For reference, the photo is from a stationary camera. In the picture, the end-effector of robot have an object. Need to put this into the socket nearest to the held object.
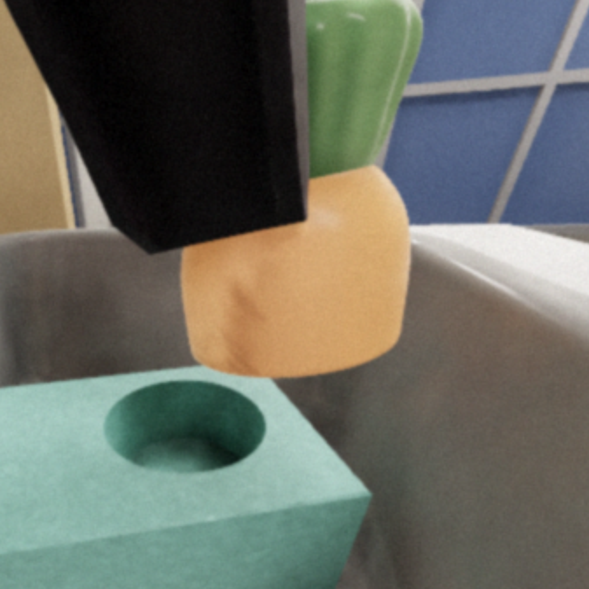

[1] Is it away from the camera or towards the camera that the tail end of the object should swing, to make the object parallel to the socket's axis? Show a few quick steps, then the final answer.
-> If it were straight, the object would be seen about 68° from end-on
It's seen about 69° from end-on
Its tail end leans 69 - 68 = 1° away from the camera, so its lower end points towards the camera
Answer: Towards
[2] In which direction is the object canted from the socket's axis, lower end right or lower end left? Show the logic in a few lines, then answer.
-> Lower end at (285, 337)
10 mm back along its center line: (284, 285)
If it were straight, that would be at (293, 285)
The difference has a component of 8.9 px left
At about 5.72 px/mm, that's 8.9 / 5.72 = 1.6 mm
Its tail end leans asin(1.6 / 10) = 9° that way, so its lower end points right
Answer: Right
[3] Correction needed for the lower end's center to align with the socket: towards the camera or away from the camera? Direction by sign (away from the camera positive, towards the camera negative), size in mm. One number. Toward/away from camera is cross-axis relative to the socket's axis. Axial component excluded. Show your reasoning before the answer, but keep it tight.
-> Lower end at (285, 337), socket at (183, 418)
Gap along the axis ≈ 24.7 mm
Pushed straight in, it lands at (269, 436)
Its miss has a component of 11.3 px towards the camera
Scale that way ≈ 2.4 px/mm
Offset = 11.3 / 2.4 = 4.7 mm
Answer: 4.7
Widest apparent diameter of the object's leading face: 208 px
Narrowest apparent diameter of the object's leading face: 71 px
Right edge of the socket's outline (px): (265, 424)
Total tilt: 9°
